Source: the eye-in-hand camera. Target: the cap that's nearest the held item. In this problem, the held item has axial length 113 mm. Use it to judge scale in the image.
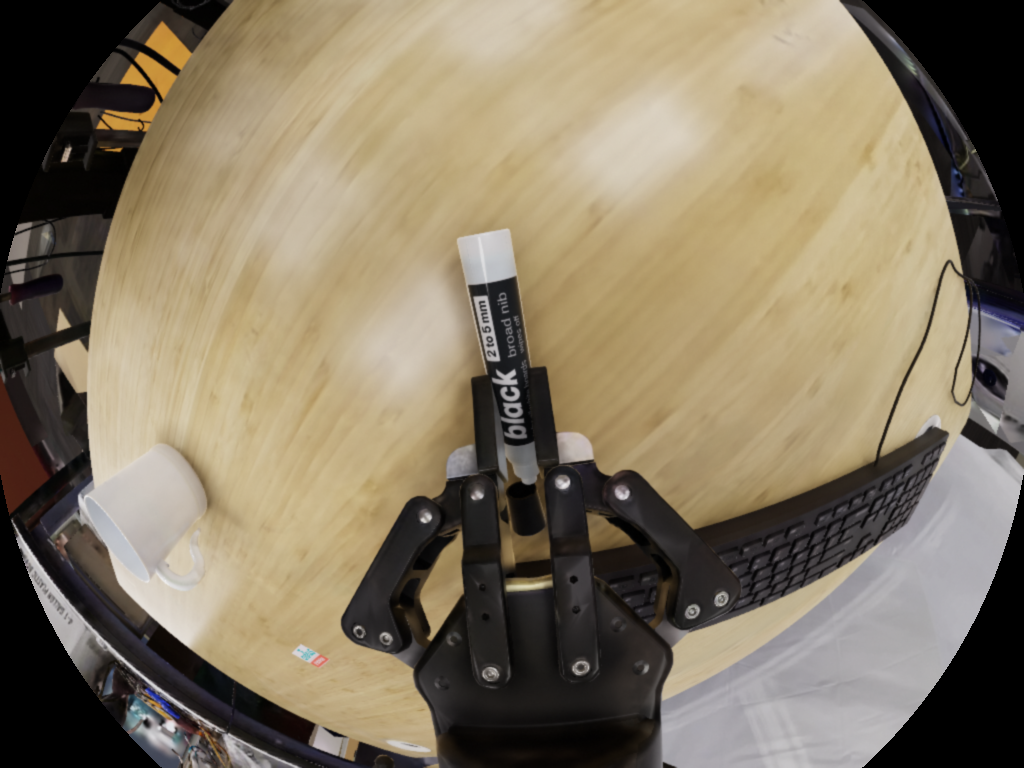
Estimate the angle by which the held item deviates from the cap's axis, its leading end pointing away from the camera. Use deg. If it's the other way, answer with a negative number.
5

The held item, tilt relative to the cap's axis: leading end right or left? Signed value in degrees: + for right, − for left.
-1

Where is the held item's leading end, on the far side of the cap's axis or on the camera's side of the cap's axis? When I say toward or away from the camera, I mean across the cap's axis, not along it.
camera's side

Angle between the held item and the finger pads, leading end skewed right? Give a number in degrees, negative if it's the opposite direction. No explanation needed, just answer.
1
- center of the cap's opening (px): [521, 489]
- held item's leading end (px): [531, 491]
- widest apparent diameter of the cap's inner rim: 27 px
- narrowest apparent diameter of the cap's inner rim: 16 px
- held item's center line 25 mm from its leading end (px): [523, 448]
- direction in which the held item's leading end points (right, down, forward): [0.17, 0.89, 0.42]
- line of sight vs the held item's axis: 48 degrees

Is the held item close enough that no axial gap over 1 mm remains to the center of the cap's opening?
no
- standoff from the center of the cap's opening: 4.7 mm
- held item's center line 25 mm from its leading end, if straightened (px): [522, 446]
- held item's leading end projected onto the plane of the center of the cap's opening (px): [533, 499]
